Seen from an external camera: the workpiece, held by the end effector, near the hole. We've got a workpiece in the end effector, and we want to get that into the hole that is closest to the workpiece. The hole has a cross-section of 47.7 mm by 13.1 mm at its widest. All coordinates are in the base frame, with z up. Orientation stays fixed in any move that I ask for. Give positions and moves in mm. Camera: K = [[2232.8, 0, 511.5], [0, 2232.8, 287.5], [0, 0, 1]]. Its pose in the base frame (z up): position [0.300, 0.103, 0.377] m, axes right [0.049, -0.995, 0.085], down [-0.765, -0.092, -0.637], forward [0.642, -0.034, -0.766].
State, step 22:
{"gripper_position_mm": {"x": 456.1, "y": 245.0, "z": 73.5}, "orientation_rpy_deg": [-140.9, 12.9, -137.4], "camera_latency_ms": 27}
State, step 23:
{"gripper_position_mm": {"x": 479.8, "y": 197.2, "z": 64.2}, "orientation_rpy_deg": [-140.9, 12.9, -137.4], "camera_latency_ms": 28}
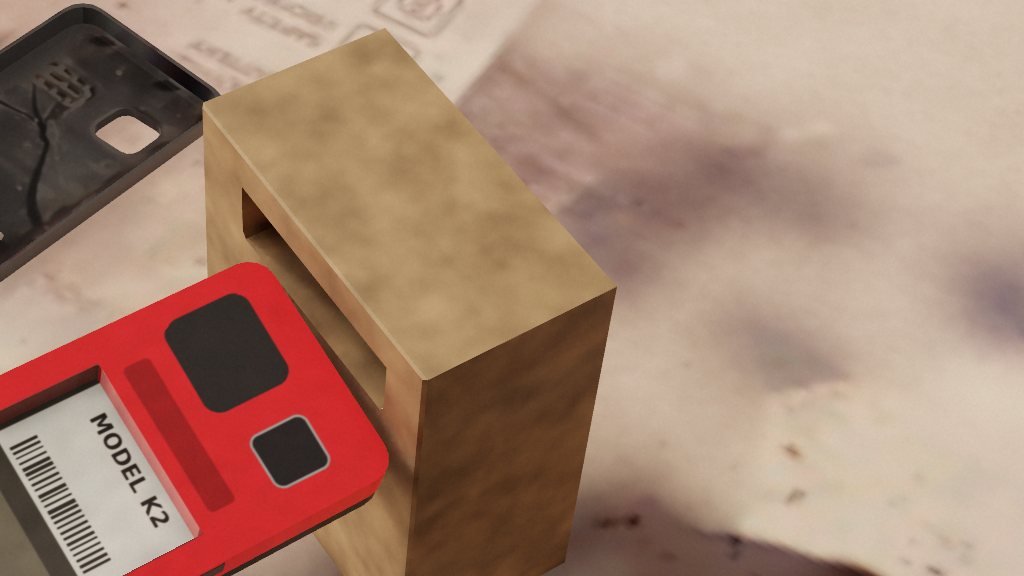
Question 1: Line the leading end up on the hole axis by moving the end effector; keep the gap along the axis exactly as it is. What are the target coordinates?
{"x": 486.7, "y": 202.5, "z": 74.5}
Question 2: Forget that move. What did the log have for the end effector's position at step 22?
{"x": 456.1, "y": 245.0, "z": 73.5}
